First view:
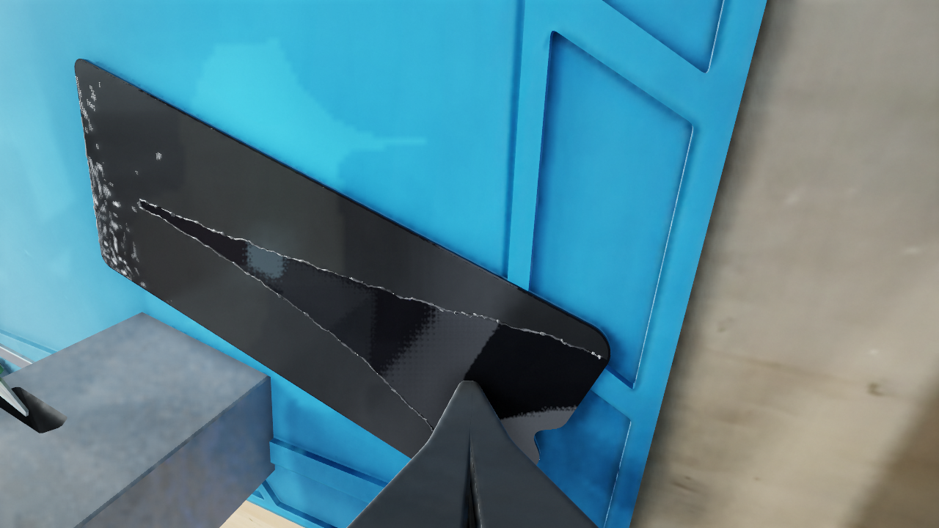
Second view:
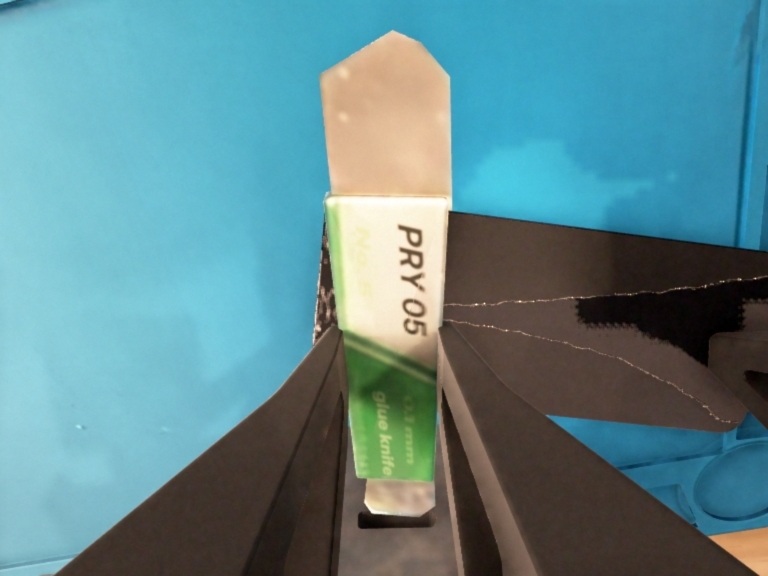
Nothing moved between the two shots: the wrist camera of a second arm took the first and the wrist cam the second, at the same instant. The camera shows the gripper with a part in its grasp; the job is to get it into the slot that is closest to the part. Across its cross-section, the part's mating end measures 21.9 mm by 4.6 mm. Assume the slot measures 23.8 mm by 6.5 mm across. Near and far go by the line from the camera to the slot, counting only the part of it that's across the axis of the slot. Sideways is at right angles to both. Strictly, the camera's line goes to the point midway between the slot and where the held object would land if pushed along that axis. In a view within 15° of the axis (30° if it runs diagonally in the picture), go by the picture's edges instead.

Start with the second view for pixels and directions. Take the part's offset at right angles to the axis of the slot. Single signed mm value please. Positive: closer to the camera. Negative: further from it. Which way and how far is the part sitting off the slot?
2.6
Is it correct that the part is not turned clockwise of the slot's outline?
No
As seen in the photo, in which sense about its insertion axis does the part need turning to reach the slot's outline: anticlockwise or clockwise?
anticlockwise
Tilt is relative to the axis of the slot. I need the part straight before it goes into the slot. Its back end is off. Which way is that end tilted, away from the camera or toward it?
Toward the camera.
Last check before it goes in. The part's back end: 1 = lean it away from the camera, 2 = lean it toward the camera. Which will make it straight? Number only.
1
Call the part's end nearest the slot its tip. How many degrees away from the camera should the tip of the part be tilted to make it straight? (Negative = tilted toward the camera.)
-9.4°
